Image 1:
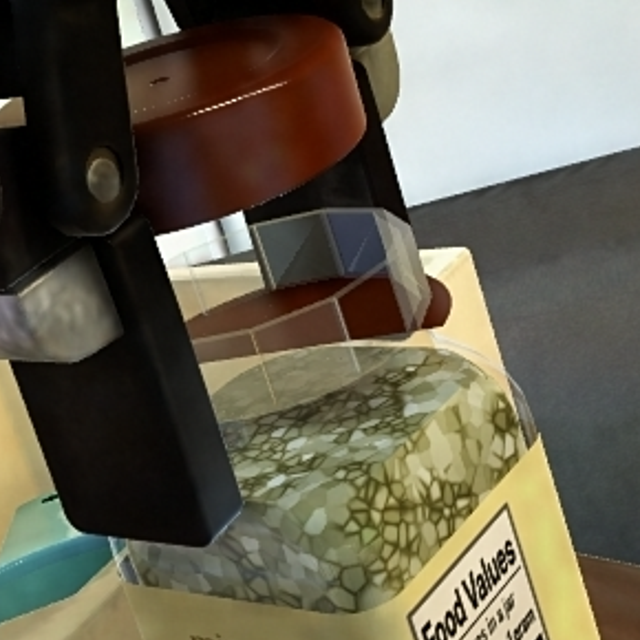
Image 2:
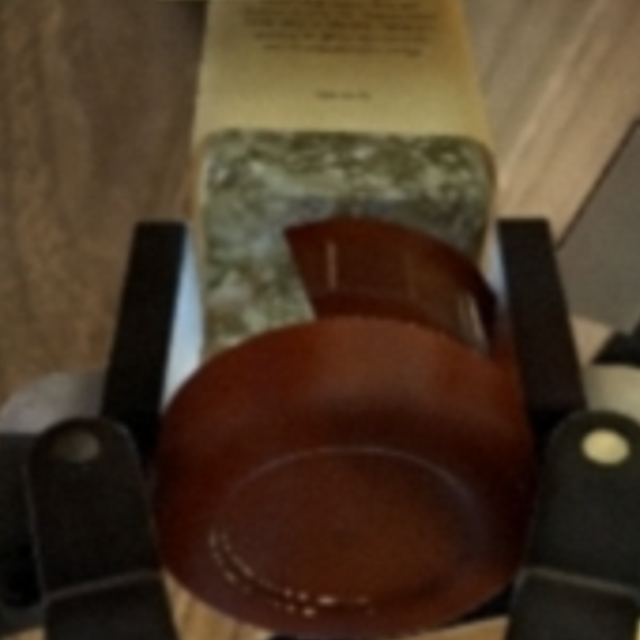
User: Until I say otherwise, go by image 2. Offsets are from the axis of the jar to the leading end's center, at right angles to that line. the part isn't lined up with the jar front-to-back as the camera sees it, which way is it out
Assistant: forward, toward the camera
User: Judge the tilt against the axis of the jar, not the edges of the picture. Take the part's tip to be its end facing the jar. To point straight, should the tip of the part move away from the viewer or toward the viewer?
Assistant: away
